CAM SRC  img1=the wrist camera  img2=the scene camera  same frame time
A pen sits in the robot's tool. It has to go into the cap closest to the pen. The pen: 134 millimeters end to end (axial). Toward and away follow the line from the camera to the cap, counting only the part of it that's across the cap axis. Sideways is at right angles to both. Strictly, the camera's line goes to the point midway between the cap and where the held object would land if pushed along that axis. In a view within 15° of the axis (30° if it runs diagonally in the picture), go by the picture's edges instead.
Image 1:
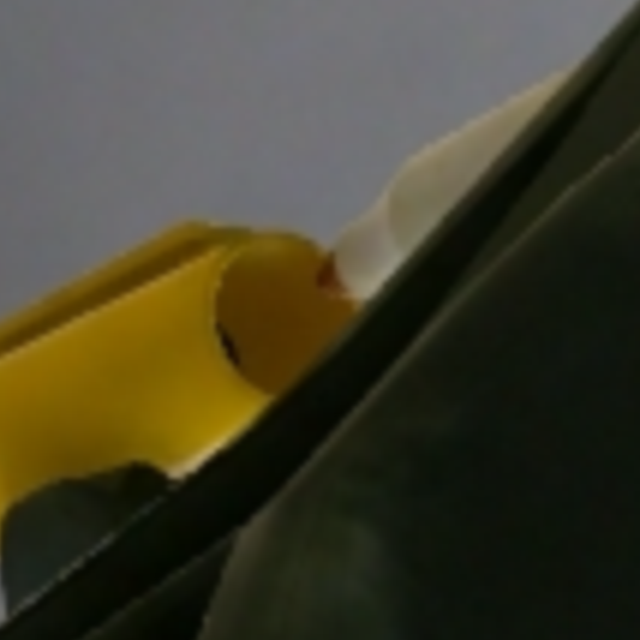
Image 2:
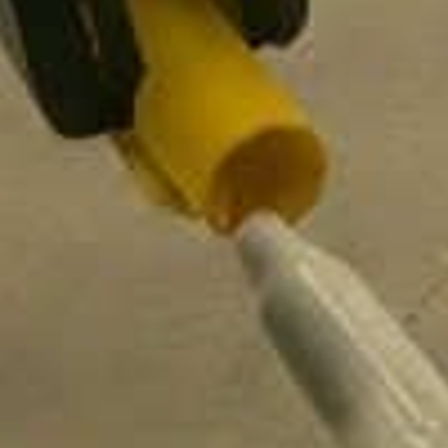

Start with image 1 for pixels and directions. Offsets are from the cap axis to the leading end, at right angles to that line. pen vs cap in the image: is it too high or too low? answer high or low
high
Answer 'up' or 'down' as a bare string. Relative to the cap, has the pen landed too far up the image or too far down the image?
up
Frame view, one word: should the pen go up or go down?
down
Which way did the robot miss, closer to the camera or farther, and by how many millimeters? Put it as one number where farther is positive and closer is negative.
+3 mm
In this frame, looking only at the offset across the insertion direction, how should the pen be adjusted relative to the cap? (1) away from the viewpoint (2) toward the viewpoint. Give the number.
2
